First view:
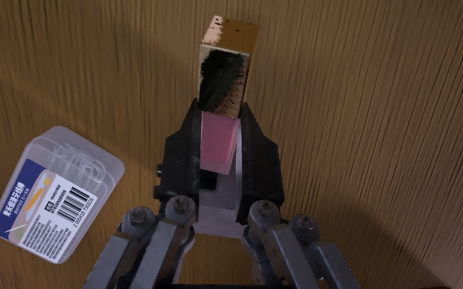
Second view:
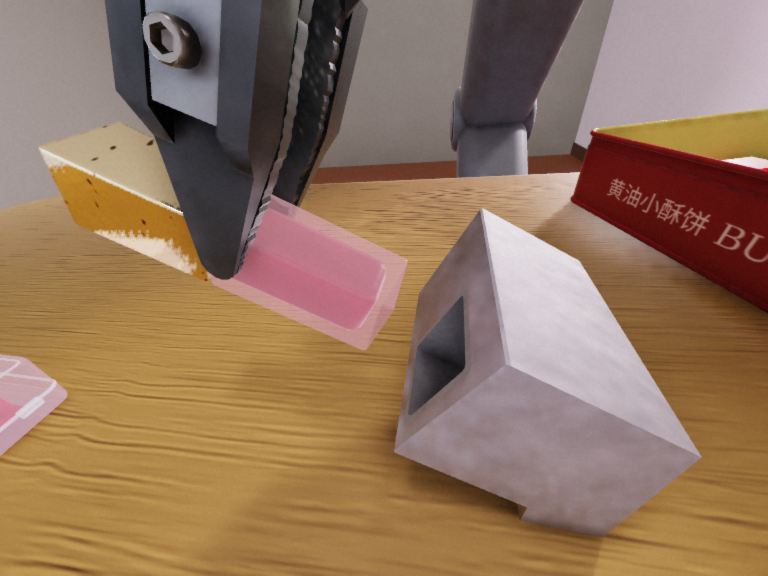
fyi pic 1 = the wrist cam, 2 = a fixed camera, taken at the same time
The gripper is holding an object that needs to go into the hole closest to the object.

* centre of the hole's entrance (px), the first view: [198, 169]
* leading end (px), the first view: [215, 157]
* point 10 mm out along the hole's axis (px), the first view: [198, 160]
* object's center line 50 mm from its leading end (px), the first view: [223, 92]
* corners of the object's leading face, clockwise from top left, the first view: [203, 139], [235, 147], [228, 176], [193, 167]
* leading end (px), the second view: [387, 306]
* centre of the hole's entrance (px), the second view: [435, 355]
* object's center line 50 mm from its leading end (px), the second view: [214, 226]
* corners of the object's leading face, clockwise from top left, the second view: [409, 259], [394, 311], [365, 353], [382, 303]
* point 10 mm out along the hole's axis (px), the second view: [401, 339]
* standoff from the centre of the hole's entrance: 16 mm
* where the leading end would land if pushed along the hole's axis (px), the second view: [437, 330]
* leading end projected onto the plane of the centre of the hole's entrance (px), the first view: [213, 171]

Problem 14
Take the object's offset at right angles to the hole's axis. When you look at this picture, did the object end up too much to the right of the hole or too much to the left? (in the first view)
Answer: right

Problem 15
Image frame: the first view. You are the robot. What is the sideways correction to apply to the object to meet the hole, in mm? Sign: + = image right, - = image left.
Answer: -9 mm

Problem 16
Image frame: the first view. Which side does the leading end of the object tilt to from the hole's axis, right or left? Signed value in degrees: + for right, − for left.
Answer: 0

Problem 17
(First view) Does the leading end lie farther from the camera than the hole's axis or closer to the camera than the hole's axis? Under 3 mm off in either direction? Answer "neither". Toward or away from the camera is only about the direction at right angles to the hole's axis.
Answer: neither

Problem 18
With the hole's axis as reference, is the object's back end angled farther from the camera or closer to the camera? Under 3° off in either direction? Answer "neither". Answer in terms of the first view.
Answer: neither

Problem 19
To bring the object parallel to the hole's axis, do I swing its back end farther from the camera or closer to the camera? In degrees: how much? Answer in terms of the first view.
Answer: closer, 1°

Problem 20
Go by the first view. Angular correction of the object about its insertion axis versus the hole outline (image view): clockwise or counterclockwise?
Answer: counterclockwise

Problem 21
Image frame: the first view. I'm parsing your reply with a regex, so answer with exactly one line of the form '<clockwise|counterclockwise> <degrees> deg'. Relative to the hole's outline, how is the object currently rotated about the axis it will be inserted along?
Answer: clockwise 6 deg

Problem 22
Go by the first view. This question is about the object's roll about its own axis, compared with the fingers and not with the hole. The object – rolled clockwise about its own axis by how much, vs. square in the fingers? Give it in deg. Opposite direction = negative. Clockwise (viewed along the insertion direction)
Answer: 13

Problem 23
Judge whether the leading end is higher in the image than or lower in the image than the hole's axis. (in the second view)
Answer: higher

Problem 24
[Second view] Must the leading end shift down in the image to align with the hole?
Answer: yes
